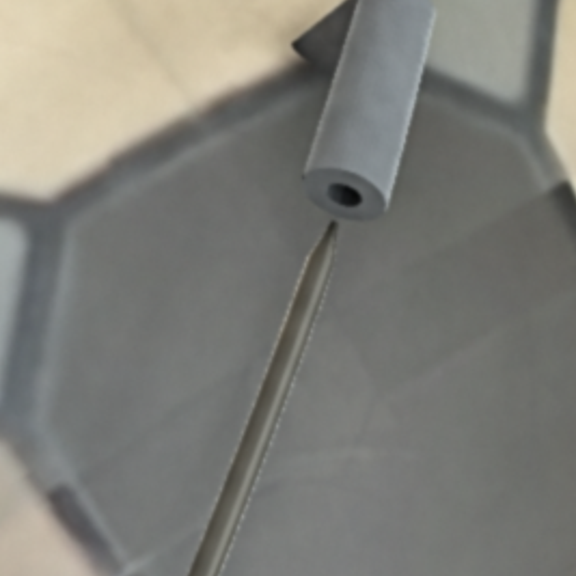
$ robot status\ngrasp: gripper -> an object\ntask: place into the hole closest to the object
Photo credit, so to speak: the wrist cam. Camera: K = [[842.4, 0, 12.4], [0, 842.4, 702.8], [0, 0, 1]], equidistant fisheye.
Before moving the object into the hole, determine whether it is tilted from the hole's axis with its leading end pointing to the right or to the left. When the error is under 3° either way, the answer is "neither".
neither
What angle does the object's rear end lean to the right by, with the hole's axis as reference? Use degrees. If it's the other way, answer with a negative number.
-1
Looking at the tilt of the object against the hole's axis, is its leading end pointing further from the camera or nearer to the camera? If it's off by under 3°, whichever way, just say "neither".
neither
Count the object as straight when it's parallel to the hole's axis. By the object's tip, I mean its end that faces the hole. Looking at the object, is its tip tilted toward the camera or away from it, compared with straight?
toward
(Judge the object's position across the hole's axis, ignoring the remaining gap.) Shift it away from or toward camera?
Toward
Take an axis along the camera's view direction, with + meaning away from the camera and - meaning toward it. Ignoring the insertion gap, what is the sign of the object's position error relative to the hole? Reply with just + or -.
+
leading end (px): (334, 223)
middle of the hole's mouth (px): (343, 195)
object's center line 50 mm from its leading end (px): (231, 505)
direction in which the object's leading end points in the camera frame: [0.37, -0.92, -0.12]
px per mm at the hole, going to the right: 6.6
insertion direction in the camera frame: [0.35, -0.93, -0.09]
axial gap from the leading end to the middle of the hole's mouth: 0.24 cm
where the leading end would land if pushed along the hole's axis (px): (337, 211)
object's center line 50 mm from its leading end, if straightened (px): (240, 507)
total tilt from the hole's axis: 2°
